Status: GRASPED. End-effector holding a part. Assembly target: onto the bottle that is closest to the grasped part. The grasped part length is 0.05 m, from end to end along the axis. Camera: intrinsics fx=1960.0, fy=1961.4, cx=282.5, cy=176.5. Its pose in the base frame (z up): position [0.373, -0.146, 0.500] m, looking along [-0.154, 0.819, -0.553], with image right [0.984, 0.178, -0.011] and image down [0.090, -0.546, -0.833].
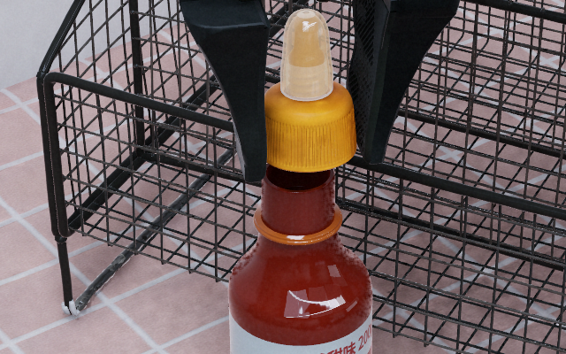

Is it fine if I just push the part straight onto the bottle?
No. Swing the part's back end 5° towards the camera, pivoting on its bottom. Shift the part 3.1 mm left and 5.0 mm away from the camera. Then slide it straight on.
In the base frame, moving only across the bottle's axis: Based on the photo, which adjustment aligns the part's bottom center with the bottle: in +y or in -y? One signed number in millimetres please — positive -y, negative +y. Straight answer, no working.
-4.4
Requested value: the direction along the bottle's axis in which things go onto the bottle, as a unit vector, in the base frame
[0.00, 0.00, -1.00]
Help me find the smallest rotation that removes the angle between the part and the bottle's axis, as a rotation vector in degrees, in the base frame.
[5, 2, 0]
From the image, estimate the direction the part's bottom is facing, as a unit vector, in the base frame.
[0.03, -0.08, -1.00]
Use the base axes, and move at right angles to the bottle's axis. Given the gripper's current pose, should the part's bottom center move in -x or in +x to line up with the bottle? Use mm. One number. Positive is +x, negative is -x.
-3.9
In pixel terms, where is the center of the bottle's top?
(298, 172)
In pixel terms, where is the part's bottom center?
(307, 149)
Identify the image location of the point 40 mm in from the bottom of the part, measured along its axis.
(304, 38)
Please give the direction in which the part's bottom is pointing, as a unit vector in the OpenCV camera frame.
[0.03, 0.88, 0.48]
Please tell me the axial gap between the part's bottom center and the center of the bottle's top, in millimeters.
12.3 mm
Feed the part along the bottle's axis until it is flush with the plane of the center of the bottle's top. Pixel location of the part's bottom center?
(307, 180)
